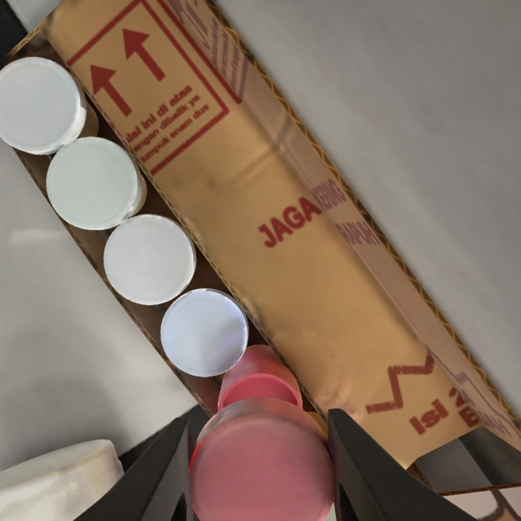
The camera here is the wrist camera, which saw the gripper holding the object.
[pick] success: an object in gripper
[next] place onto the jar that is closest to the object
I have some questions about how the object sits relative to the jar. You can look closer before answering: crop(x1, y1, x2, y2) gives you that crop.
crop(150, 261, 410, 521)
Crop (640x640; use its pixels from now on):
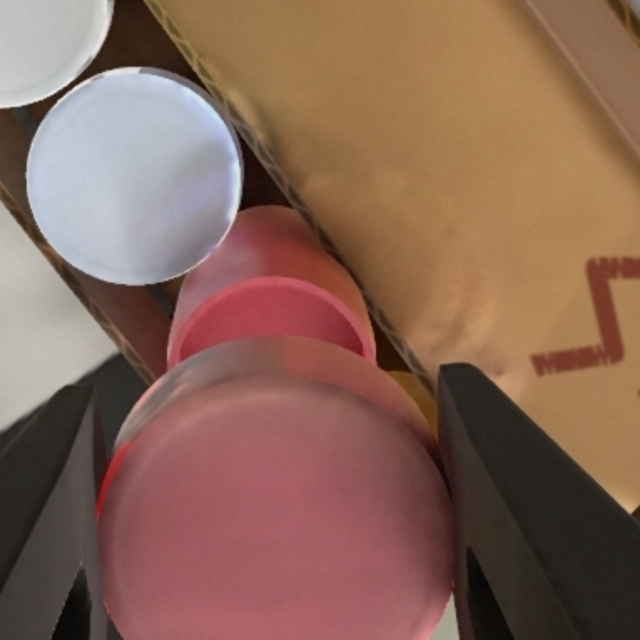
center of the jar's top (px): [272, 381]
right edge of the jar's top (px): [379, 378]
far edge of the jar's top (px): [275, 486]
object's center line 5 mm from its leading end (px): [276, 526]
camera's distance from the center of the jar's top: 15.9 cm
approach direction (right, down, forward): [-0.01, -0.05, 1.00]
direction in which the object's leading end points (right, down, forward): [-0.01, -0.11, 0.99]
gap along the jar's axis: 37.2 mm
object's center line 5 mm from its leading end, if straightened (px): [276, 523]
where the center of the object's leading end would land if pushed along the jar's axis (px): [272, 361]

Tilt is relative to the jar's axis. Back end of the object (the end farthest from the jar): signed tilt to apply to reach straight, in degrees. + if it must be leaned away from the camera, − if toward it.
-3.4°

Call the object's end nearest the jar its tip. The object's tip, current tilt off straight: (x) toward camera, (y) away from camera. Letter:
x

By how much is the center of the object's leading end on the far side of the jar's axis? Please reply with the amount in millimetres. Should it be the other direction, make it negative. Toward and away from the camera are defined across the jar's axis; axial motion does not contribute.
-2.3

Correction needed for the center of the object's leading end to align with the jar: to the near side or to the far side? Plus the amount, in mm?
far side, 2.3 mm

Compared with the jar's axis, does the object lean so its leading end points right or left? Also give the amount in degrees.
right, 0.3 deg
